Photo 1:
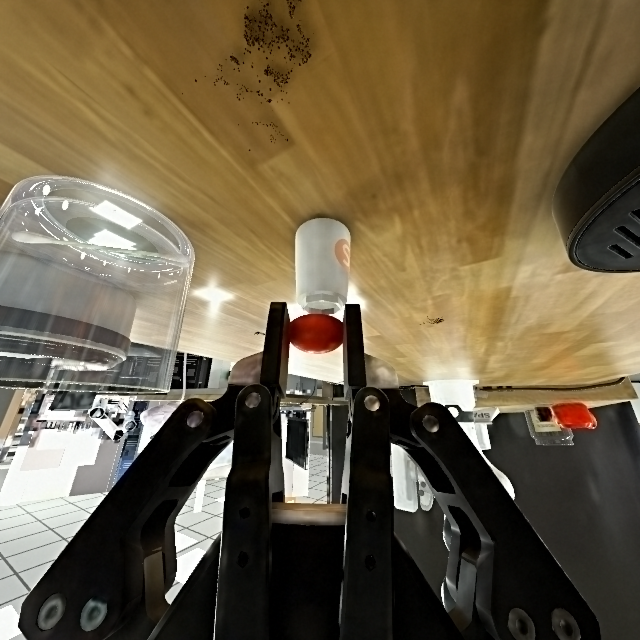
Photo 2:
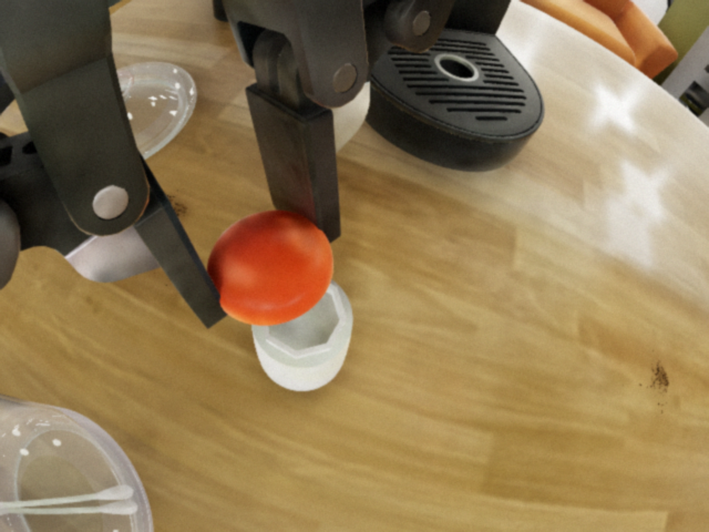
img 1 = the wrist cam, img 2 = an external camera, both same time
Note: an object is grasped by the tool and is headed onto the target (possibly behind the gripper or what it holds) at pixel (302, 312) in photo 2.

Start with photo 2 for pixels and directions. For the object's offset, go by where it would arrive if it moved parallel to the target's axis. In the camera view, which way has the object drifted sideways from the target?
To the left
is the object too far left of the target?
yes
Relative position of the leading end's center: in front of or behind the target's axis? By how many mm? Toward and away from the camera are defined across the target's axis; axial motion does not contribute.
Behind, 6 mm
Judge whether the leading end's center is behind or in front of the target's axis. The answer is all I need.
Behind
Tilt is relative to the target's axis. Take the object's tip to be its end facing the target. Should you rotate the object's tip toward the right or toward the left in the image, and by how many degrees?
Toward the left, 7°
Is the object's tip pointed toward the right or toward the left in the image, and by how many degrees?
Toward the right, 7°
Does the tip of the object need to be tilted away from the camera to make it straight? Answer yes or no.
yes
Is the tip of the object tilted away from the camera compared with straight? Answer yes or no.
no
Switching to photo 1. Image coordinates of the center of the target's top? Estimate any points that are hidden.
(321, 308)
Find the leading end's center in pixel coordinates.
(316, 329)
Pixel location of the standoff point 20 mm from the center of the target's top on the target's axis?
(321, 343)
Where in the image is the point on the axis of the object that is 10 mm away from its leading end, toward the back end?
(316, 347)
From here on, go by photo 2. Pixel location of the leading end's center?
(271, 269)
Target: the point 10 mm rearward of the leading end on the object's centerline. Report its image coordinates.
(261, 242)
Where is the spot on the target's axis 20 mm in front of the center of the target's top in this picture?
(302, 285)
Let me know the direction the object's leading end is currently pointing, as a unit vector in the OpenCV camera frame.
[0.02, 0.58, 0.81]
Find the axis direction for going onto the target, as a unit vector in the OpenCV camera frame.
[-0.14, 0.41, 0.90]
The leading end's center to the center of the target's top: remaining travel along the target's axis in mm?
15 mm
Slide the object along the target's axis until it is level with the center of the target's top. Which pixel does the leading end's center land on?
(274, 292)
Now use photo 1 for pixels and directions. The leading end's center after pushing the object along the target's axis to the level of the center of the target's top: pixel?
(317, 302)
